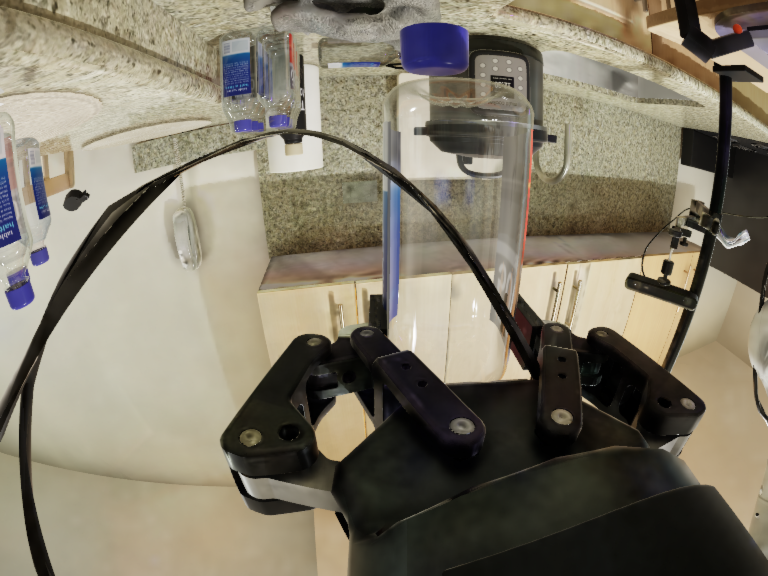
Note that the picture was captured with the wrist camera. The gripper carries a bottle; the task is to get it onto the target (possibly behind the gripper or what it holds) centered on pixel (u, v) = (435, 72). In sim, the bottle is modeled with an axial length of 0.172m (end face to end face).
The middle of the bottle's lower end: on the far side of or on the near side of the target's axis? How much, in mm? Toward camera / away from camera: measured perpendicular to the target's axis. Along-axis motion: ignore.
Unclear from this view: somewhere between 16.0 mm to the near side and 4.0 mm to the near side. I'd look again from closer, or from another side.
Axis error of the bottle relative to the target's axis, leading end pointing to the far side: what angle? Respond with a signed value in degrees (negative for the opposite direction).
4
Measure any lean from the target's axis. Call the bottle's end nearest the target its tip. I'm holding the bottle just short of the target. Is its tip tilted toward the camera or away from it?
Away from the camera.
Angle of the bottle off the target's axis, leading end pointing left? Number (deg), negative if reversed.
-1
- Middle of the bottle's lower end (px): (456, 89)
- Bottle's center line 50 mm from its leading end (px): (453, 200)
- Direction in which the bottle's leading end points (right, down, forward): [0.00, -0.94, -0.35]
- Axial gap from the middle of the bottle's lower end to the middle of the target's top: 9.3 mm
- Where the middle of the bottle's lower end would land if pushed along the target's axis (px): (455, 69)
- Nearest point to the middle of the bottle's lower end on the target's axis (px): (435, 91)
